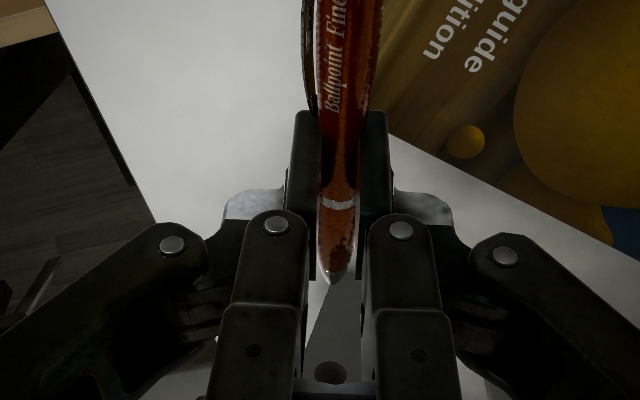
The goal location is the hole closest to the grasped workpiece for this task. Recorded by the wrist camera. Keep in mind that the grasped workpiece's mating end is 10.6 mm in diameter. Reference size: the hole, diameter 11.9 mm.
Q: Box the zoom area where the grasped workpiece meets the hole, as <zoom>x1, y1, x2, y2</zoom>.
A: <zoom>210, 70, 540, 400</zoom>
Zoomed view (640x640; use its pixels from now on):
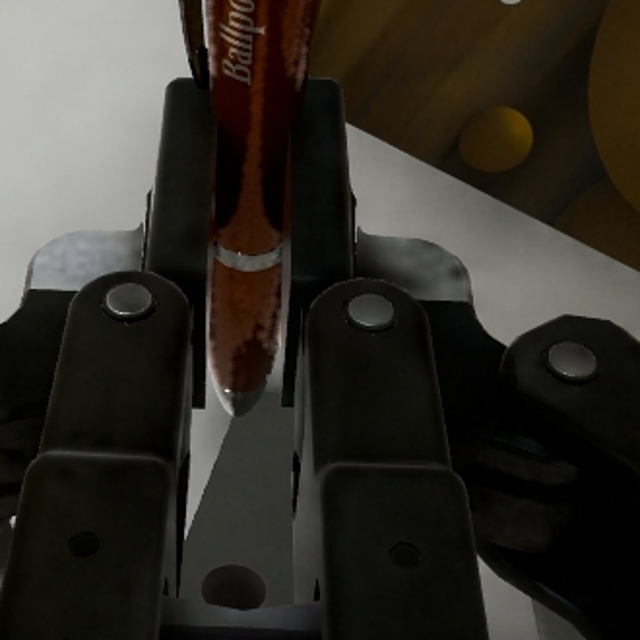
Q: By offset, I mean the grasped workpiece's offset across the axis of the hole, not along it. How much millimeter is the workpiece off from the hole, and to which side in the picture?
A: 1.8 mm to the left
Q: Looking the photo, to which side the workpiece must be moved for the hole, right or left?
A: Right
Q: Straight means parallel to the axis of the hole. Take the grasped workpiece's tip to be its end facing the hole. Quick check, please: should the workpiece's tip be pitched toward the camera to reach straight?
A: Yes
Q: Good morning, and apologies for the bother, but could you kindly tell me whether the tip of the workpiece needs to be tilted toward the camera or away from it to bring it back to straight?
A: Toward
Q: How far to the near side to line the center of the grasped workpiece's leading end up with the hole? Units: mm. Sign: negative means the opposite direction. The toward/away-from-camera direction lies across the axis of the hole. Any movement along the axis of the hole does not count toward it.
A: +9.7
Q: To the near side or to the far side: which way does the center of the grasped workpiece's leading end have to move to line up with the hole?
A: Near side
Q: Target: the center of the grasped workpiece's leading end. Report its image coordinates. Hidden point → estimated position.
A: [237, 407]
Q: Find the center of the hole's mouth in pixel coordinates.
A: [233, 589]
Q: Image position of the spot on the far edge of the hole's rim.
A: [235, 564]
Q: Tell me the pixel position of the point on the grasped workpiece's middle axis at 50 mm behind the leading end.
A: [250, 246]
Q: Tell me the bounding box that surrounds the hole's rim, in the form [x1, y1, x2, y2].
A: [201, 564, 265, 615]
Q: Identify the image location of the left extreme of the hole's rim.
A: [201, 586]
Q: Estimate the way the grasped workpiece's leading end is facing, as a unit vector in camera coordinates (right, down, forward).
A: [-0.02, 0.55, 0.83]
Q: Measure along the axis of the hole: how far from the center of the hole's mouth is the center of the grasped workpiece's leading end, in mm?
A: 35.1 mm
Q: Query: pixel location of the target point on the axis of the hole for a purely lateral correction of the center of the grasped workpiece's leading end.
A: [245, 446]
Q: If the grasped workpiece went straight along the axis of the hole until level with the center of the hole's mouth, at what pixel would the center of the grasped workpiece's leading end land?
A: [227, 549]
